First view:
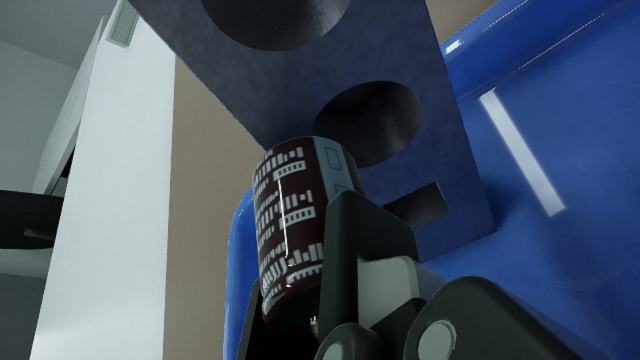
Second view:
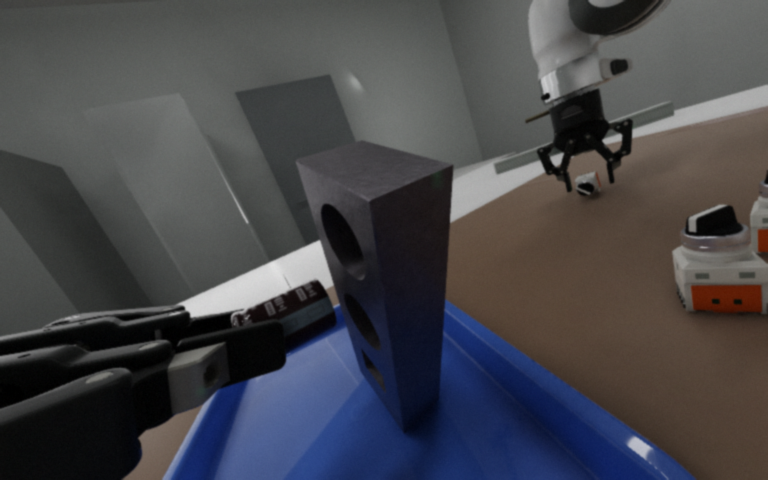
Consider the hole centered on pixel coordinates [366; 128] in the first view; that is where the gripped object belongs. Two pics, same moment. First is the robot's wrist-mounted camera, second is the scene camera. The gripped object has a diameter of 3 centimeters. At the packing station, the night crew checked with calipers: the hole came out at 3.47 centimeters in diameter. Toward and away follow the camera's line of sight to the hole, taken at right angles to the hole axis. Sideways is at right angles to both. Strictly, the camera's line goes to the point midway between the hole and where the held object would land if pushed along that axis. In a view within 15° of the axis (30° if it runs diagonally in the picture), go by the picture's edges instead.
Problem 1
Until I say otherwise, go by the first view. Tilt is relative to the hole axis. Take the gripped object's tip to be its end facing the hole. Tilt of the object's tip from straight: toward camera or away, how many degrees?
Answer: Away, 5°
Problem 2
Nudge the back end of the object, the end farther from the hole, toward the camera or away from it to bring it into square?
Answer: Away from it
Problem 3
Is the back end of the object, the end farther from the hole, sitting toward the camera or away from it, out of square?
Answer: Toward the camera
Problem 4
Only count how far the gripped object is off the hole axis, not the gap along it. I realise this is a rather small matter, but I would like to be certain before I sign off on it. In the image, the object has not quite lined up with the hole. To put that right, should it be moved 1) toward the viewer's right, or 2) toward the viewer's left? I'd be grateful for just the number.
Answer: 1
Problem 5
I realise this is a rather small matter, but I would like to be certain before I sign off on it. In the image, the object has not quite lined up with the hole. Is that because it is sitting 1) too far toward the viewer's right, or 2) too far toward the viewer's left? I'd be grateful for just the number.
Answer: 2
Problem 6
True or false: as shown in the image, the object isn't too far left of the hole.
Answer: False
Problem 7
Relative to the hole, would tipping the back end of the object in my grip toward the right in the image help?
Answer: Yes
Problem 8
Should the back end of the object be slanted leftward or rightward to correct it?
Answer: It should be slanted rightward.
